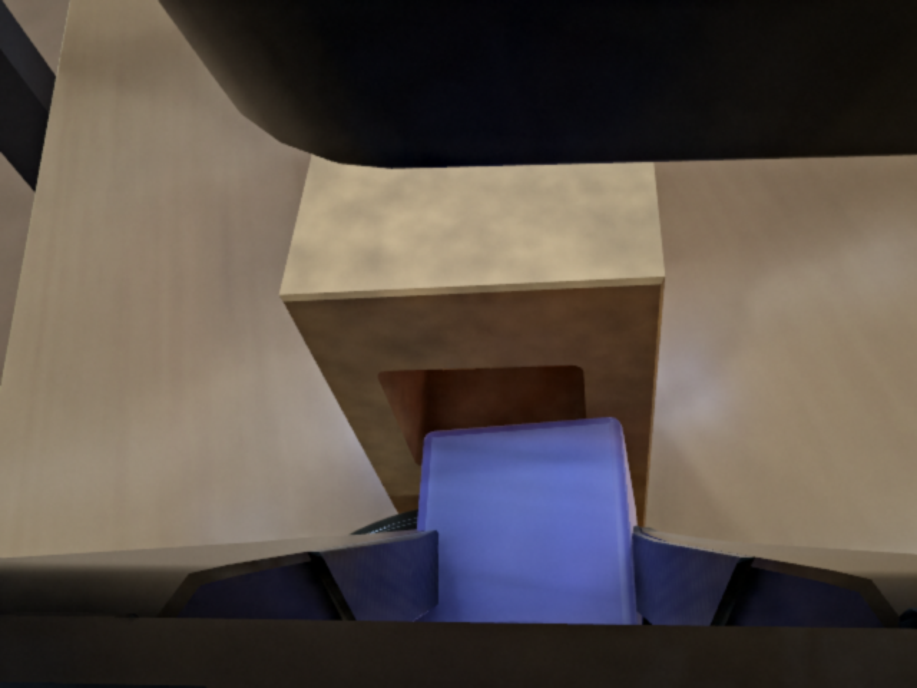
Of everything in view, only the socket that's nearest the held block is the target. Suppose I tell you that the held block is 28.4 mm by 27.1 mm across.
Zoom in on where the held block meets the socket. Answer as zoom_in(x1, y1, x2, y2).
zoom_in(210, 138, 760, 688)
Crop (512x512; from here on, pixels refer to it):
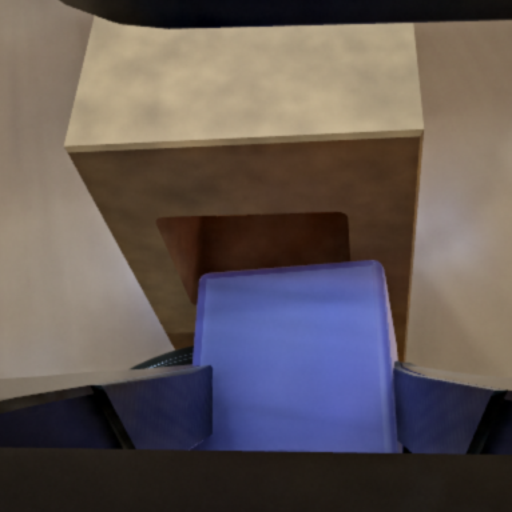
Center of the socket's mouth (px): [261, 264]
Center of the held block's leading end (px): [303, 307]
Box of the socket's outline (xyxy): [153, 211, 352, 306]
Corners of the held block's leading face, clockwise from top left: [197, 270], [382, 255], [396, 340], [241, 348]
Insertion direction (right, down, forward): [0.06, -0.83, 0.56]
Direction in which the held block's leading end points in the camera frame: [0.05, -0.81, 0.58]
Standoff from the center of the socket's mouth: 5.7 mm
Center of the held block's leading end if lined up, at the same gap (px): [259, 296]
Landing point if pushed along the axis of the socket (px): [303, 275]

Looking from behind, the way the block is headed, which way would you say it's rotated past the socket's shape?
Counterclockwise.

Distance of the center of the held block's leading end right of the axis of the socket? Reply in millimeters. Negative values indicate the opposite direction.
6.9

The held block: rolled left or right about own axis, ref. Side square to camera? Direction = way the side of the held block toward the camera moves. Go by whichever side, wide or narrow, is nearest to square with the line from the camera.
Left

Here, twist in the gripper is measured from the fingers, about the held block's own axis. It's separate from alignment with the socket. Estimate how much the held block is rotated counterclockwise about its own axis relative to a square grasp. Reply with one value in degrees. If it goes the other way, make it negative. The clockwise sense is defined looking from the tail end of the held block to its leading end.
9

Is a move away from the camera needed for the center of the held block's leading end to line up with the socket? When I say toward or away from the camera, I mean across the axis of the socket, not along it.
No

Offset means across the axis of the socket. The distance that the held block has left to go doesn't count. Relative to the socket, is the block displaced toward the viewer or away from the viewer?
Away from the viewer
